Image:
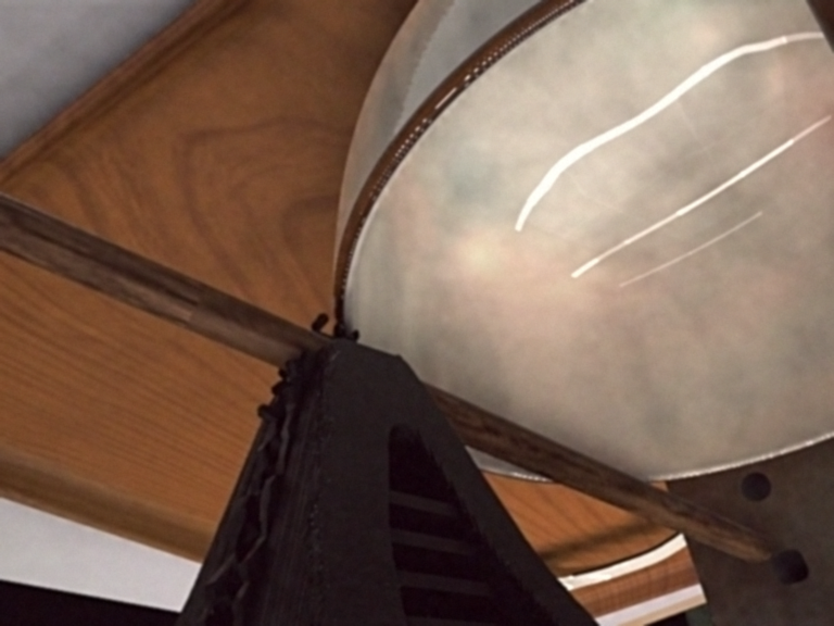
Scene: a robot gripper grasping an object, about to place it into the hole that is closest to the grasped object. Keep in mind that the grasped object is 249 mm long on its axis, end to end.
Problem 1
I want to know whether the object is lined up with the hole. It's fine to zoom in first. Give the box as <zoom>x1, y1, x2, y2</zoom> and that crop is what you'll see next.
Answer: <zoom>694, 486, 834, 626</zoom>
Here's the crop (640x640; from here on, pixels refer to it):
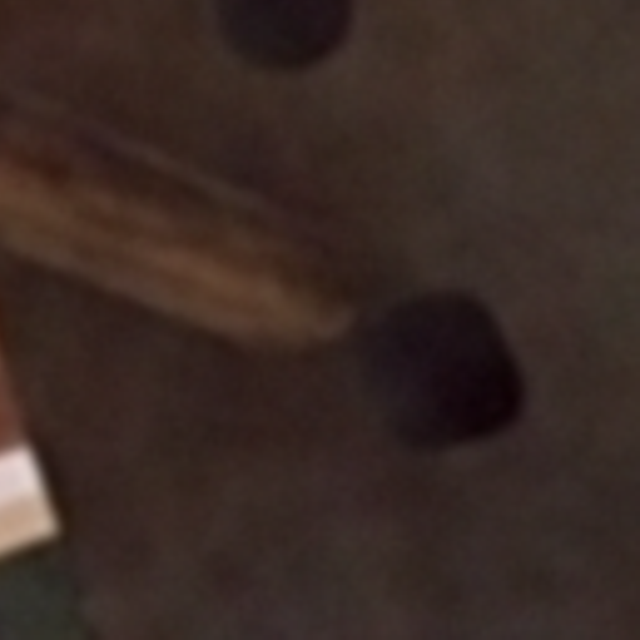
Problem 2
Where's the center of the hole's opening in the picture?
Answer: (437, 370)
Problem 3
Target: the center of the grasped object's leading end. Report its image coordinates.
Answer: (298, 291)
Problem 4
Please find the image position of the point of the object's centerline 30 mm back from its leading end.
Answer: (21, 171)
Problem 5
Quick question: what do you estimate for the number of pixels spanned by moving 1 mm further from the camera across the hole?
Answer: 20.6
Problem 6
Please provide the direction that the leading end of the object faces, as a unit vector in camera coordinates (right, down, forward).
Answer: [0.70, 0.37, 0.61]
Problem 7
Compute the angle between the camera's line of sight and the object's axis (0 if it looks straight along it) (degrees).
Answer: 25 degrees
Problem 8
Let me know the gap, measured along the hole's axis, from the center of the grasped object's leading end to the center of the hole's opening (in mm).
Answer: 7.7 mm
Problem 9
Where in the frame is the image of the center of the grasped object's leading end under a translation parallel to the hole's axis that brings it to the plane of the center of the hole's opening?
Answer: (352, 322)
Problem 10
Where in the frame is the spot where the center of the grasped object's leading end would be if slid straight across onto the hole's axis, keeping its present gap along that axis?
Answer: (384, 340)
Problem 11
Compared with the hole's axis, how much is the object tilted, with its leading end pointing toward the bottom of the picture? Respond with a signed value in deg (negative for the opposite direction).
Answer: -3
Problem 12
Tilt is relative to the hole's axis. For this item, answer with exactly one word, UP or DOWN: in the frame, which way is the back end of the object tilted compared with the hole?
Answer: DOWN
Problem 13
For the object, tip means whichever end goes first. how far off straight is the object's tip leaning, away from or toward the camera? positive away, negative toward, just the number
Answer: -2°
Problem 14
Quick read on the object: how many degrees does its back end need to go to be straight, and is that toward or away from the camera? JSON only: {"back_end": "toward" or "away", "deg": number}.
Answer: {"back_end": "toward", "deg": 2}
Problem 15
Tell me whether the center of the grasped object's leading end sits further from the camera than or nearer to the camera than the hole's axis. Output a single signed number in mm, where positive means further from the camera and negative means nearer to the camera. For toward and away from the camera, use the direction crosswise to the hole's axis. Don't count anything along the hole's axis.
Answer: 4.9
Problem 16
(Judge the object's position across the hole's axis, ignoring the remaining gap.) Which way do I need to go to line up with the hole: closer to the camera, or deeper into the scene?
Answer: Closer to the camera.
